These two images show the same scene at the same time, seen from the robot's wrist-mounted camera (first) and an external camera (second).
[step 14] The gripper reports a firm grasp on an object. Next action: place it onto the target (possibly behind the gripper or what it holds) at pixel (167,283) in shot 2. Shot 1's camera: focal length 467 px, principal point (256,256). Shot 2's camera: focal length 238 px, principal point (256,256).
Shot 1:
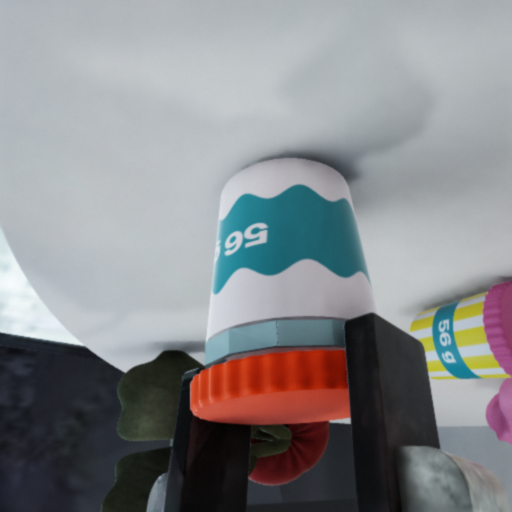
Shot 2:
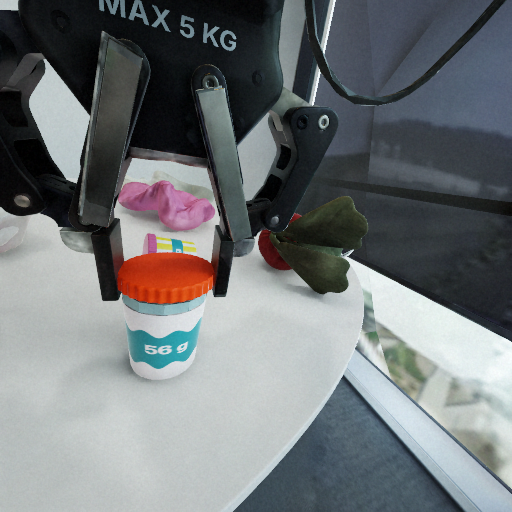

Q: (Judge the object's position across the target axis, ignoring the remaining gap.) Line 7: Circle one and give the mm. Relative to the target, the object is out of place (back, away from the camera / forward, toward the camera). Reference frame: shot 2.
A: Back, away from the camera, 0.6 mm
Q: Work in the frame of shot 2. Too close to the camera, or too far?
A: Too far.
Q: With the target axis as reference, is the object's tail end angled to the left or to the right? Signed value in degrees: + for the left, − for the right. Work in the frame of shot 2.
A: 1
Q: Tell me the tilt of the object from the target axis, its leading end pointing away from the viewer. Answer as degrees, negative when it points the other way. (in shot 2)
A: -1
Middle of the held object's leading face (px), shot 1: (294,377)
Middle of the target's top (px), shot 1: (295,370)
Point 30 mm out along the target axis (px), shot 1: (303,505)
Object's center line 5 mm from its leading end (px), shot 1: (296,397)
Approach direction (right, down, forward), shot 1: [-0.02, -0.89, 0.45]
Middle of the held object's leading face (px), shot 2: (169,280)
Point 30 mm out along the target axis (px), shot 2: (169,232)
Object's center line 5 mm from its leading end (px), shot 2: (169,271)
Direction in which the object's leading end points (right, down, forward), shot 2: [-0.13, 0.94, 0.33]
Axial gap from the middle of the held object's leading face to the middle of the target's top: 1.7 mm
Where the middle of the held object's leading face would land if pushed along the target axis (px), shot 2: (168,282)
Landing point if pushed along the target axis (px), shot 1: (294,370)
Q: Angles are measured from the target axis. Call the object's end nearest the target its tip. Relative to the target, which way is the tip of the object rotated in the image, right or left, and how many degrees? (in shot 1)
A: Left, 2 degrees
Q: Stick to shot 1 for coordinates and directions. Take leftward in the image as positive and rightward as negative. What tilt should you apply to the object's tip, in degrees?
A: -2°
